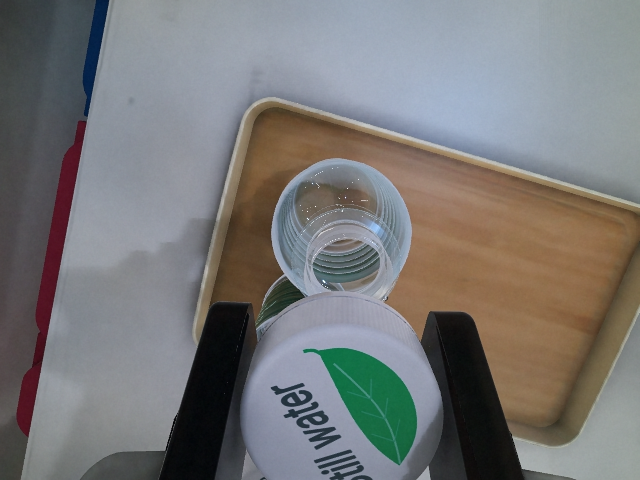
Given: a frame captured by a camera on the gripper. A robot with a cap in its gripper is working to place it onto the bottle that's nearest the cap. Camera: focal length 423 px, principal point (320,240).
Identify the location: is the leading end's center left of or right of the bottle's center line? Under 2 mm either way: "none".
Left
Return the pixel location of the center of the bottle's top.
(348,277)
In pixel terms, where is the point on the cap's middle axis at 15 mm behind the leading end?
(341,422)
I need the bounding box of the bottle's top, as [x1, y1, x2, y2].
[303, 232, 393, 319]
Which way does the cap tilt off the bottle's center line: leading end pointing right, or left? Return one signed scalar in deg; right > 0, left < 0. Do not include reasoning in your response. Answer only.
0
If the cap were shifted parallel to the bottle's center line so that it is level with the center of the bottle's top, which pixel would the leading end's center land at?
(334,299)
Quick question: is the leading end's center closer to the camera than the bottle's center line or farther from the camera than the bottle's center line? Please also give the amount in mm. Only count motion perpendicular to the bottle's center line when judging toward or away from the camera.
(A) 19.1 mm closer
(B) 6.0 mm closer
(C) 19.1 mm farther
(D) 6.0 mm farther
D
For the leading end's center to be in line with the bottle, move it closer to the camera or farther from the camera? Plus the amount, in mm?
Closer, 6.0 mm
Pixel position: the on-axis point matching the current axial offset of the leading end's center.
(359,342)
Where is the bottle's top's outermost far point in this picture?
(352,319)
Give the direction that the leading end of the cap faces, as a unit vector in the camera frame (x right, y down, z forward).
[0.02, -0.18, 0.98]
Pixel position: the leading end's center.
(338,374)
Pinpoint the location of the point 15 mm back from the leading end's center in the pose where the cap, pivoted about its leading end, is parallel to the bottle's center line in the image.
(341,424)
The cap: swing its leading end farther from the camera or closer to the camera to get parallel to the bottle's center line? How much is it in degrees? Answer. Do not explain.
Closer, 1 degree
